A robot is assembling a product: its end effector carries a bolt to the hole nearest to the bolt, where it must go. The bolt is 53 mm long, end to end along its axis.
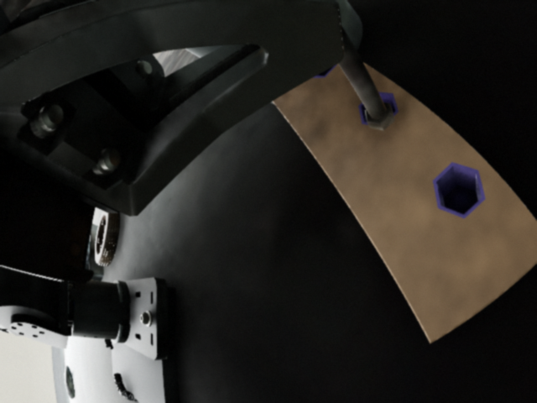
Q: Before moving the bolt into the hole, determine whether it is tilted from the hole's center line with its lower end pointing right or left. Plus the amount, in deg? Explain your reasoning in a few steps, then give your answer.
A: Lower end at (381, 119)
20 mm back along its center line: (358, 76)
If it were straight, that would be at (351, 81)
The difference has a component of 8.2 px right
At about 3.83 px/mm, that's 8.2 / 3.83 = 2.1 mm
Its top leans asin(2.1 / 20) = 6° that way, so its lower end points left
=> left, 6 deg
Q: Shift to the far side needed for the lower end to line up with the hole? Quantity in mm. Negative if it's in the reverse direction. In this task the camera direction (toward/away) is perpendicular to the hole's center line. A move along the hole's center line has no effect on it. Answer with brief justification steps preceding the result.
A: Lower end at (381, 119), hole at (377, 108)
Gap along the axis ≈ 3.2 mm
Pushed straight in, it lands at (385, 124)
Its miss has a component of 17.1 px to the near side
Scale that way ≈ 2.47 px/mm
Offset = 17.1 / 2.47 = 6.9 mm
=> +6.9
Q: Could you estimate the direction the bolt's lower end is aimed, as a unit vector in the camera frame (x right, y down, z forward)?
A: [0.60, 0.29, 0.74]
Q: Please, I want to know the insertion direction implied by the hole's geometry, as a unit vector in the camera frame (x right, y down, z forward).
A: [0.68, 0.25, 0.69]
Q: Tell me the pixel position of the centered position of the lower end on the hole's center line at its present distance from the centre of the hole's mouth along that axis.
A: (373, 103)
